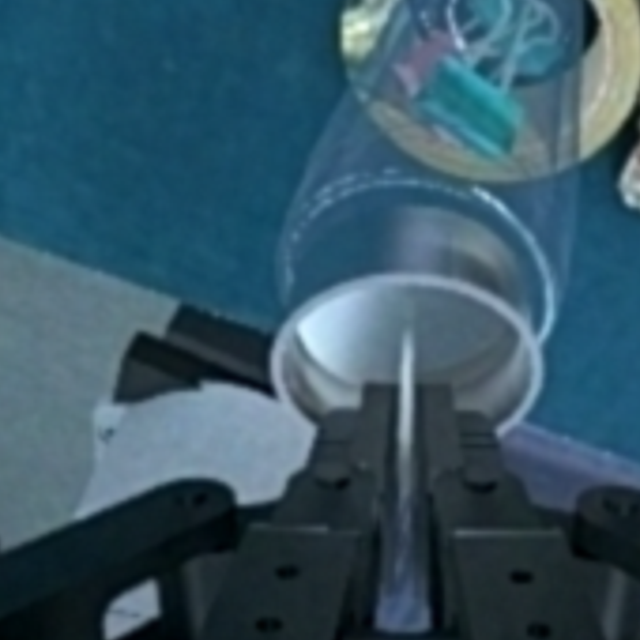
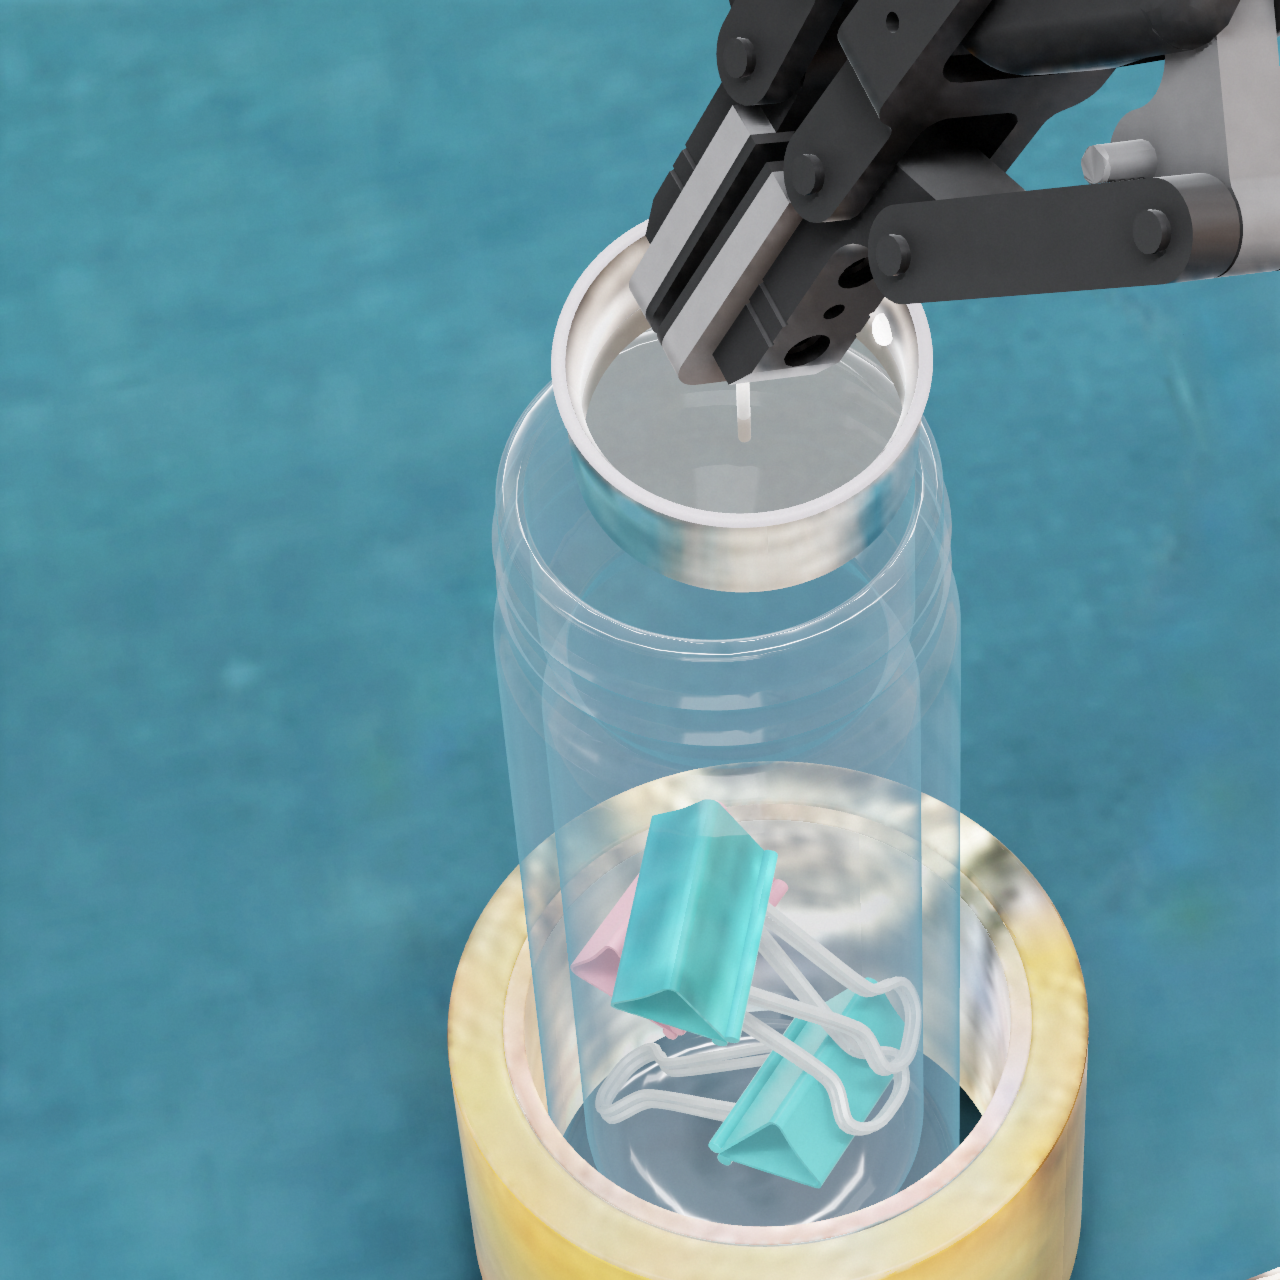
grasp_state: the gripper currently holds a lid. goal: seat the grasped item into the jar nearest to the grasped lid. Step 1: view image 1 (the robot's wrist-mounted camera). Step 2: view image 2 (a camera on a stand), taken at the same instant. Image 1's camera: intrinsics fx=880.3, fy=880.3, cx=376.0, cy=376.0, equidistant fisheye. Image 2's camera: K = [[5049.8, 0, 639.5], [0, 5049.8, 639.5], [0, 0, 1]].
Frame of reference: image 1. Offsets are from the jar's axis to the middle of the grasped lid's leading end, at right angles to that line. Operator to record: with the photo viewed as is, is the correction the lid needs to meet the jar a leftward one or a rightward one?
Rightward

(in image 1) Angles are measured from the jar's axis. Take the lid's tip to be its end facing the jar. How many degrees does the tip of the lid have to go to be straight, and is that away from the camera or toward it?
2°, away from the camera

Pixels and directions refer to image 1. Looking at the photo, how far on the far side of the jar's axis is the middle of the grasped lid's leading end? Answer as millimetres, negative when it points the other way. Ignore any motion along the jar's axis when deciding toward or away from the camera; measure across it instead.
-4.2

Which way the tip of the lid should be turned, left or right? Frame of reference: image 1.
It should be turned to the right.

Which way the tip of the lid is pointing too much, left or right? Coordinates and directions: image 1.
It points too much to the left.

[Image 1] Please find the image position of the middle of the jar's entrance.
(414, 296)

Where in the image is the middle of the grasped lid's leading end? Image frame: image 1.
(408, 298)

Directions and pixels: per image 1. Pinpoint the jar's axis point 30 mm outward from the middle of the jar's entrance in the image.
(386, 395)

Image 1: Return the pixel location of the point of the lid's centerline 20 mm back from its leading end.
(406, 371)

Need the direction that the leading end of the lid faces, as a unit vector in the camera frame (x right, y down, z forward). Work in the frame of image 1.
[0.04, -0.74, 0.67]

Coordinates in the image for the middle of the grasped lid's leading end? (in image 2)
(744, 439)

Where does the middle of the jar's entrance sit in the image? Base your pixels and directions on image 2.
(718, 481)

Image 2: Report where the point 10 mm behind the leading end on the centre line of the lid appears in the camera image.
(743, 402)

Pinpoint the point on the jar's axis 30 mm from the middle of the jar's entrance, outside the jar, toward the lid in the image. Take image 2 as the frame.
(710, 336)

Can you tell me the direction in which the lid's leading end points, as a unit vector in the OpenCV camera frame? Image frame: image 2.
[0.04, 0.46, 0.89]

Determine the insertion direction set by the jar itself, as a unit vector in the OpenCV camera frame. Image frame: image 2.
[0.05, 0.61, 0.79]

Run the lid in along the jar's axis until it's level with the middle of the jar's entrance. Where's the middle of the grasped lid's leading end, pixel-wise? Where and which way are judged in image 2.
(746, 468)

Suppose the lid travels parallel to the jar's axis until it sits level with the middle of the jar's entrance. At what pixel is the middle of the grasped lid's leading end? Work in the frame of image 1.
(413, 279)

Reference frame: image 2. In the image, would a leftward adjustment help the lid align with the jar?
Yes

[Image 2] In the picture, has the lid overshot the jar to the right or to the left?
It has overshot to the right.
